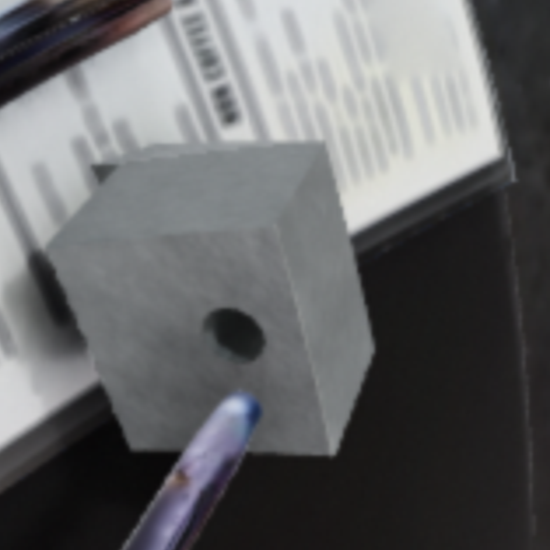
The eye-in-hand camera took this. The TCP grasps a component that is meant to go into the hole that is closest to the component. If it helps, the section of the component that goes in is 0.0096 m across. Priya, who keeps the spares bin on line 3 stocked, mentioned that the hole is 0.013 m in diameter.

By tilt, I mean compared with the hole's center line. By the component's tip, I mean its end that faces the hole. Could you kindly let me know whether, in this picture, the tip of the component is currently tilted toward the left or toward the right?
The tip is tilted toward the right.
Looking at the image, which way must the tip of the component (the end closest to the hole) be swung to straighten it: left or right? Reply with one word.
left
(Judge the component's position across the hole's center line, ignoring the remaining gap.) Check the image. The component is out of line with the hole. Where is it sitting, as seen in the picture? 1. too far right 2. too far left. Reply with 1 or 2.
1
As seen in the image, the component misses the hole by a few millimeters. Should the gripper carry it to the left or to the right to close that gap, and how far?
To the left, 8.1 mm
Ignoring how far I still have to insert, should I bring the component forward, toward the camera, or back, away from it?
I should bring it forward.
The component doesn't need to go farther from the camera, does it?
No, it doesn't.
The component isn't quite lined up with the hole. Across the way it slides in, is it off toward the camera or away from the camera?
away
